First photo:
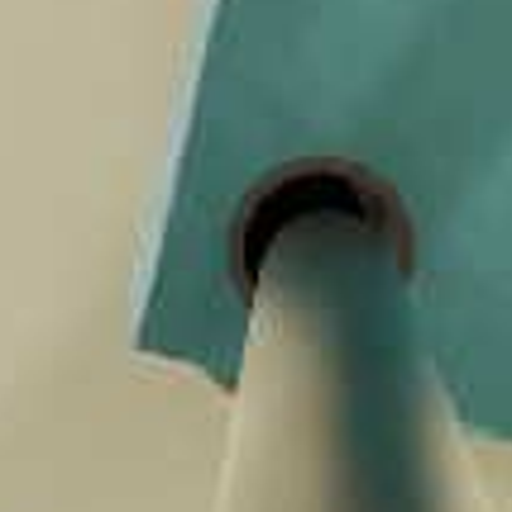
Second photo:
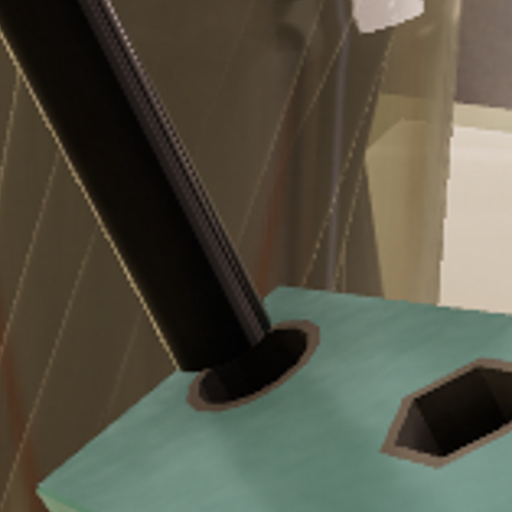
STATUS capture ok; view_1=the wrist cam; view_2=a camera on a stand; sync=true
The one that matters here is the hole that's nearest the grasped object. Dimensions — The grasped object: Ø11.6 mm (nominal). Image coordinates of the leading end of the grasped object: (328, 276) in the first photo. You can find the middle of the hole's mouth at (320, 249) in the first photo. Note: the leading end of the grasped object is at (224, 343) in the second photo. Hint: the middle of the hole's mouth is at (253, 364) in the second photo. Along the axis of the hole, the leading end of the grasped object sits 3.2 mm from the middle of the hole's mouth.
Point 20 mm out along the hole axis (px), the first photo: (341, 263)
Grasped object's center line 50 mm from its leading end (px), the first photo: (333, 336)
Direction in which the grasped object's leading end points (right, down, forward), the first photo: [0.02, -0.03, 1.00]
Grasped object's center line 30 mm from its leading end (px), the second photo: (97, 98)
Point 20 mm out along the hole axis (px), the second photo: (164, 212)
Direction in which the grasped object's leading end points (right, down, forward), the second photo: [0.43, 0.86, 0.29]
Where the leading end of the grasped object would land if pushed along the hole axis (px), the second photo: (237, 367)
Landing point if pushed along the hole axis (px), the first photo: (325, 273)

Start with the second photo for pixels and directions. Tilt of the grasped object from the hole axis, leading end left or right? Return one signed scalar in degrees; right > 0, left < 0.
-3

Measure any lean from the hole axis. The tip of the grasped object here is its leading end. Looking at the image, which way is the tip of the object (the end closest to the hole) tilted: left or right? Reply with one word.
left

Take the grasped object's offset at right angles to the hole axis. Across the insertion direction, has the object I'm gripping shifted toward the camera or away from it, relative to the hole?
It has shifted away from the camera.

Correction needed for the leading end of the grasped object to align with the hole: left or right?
Right

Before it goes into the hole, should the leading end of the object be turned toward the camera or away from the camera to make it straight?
away

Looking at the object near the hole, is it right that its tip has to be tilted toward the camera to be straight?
No
